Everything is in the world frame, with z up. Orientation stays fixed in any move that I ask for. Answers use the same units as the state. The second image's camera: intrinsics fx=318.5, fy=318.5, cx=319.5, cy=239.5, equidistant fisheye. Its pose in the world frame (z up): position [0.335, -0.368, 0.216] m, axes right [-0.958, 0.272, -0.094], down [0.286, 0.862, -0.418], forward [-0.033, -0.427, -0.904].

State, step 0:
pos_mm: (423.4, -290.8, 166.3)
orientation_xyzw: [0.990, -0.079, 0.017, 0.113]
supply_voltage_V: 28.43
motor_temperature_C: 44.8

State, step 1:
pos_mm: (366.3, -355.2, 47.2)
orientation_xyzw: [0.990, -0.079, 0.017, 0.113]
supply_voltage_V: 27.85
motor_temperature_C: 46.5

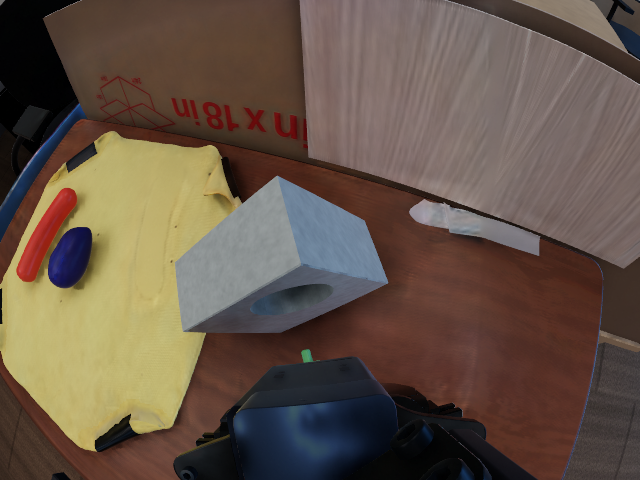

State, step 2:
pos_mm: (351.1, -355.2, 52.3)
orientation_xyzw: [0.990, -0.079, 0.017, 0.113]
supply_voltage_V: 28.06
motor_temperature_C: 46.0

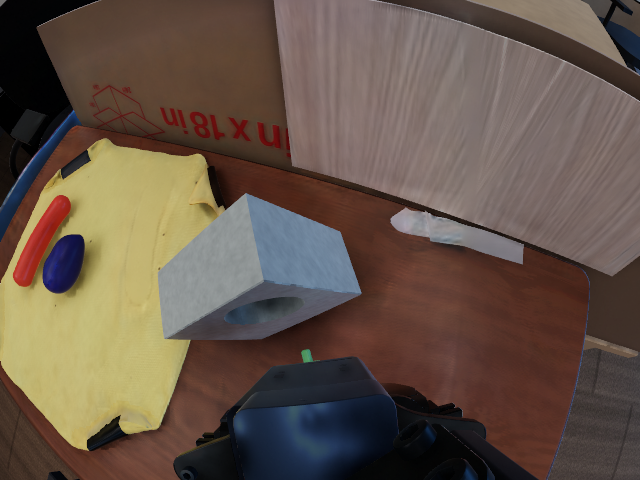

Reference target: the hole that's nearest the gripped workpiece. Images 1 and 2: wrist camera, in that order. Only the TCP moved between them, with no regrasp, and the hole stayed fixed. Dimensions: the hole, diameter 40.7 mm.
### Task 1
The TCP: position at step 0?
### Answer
(423.4, -290.8, 166.3)
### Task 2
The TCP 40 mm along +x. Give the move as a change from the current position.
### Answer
(40.0, 0.0, 0.0)
